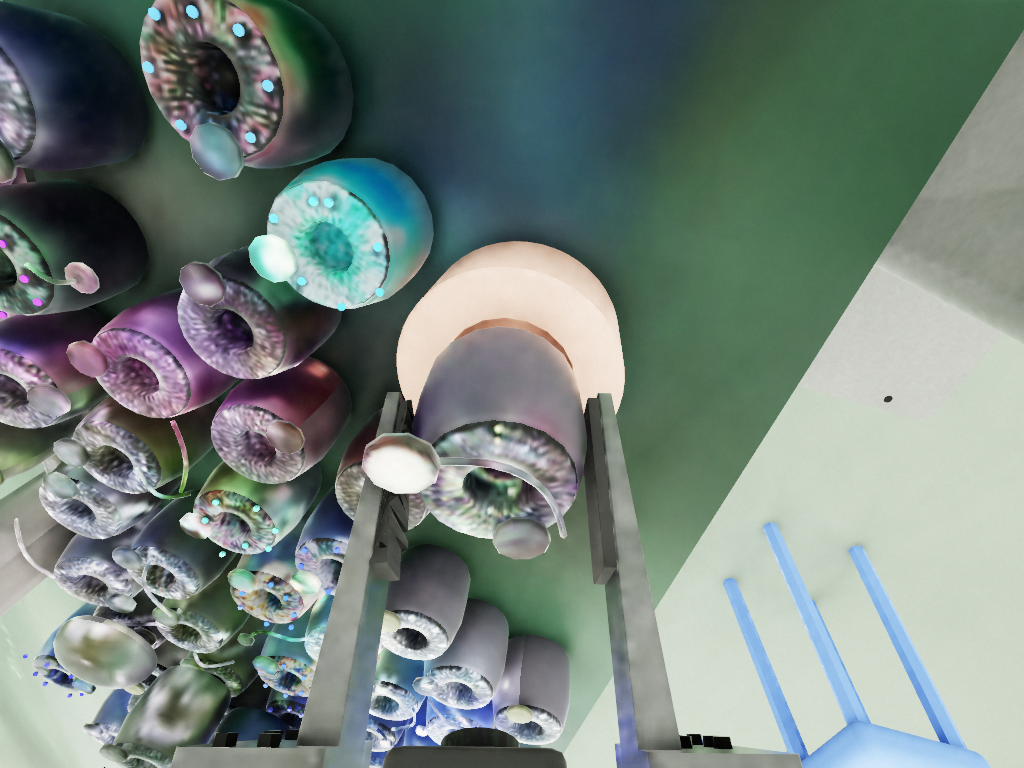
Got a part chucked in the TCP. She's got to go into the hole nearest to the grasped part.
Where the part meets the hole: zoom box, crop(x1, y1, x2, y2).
crop(250, 170, 680, 600)
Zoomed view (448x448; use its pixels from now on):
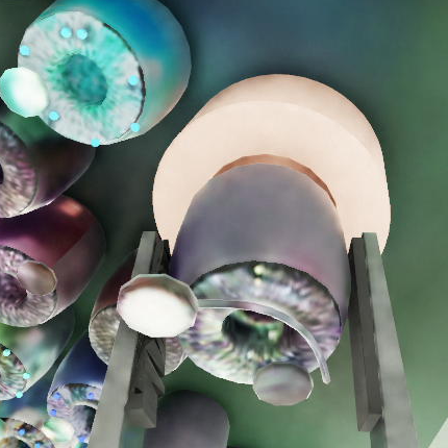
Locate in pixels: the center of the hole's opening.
[267, 219]
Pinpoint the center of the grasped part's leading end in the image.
[262, 226]
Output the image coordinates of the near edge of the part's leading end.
[282, 163]
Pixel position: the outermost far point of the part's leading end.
[245, 279]
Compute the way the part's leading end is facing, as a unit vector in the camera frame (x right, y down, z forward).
[0.01, -0.57, 0.82]
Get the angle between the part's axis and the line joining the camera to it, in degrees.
35
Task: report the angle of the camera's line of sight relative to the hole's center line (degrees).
30
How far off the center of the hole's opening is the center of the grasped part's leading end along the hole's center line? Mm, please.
21.4 mm
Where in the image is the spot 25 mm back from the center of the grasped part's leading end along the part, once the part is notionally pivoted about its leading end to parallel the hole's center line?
[249, 269]
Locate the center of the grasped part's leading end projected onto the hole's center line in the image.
[258, 250]
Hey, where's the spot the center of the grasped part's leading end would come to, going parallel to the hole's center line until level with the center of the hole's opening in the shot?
[271, 197]
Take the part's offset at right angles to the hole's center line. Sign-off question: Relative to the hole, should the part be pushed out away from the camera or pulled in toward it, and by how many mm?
Out away from the camera, 9.5 mm
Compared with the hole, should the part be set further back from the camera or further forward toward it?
Further back
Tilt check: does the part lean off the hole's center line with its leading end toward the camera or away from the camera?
toward
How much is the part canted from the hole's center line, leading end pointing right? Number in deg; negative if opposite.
-8
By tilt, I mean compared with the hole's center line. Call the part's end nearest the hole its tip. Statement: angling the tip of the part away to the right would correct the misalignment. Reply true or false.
true
